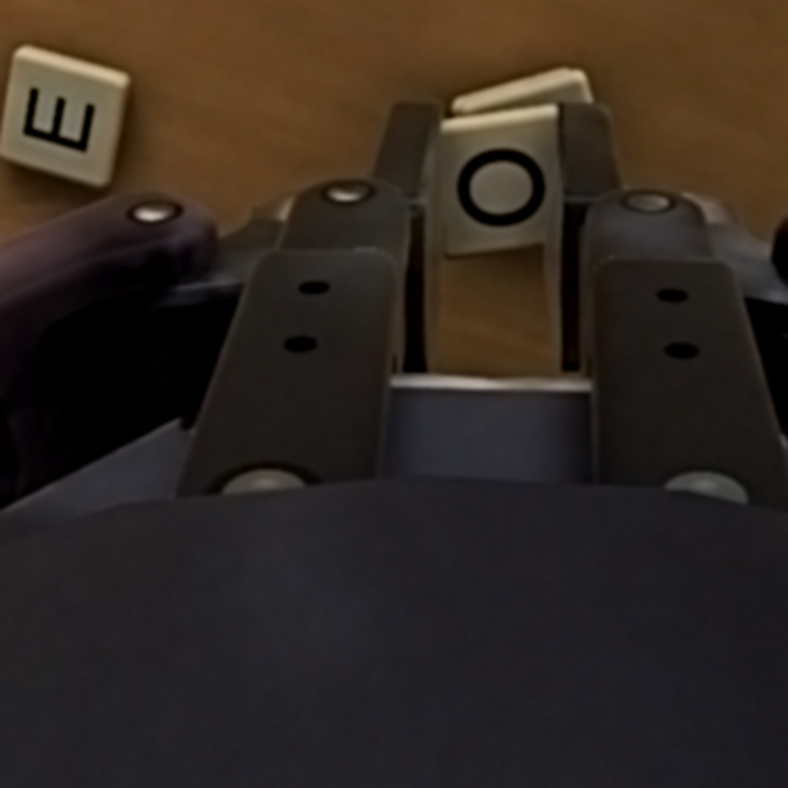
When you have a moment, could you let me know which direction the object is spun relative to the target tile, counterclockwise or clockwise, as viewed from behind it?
Clockwise
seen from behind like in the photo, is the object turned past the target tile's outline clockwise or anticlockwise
clockwise
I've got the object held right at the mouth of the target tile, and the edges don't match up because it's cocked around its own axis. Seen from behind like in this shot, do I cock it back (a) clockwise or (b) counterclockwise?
b
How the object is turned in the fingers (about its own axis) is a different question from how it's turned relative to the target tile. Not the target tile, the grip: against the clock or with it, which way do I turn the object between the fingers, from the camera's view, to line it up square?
with
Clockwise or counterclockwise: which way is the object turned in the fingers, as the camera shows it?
counterclockwise
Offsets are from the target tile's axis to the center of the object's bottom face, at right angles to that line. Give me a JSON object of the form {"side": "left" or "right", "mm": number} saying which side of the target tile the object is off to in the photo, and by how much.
{"side": "left", "mm": 5.3}
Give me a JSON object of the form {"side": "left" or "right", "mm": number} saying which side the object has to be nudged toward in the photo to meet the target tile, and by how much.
{"side": "right", "mm": 5.3}
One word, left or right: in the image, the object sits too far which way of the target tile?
left
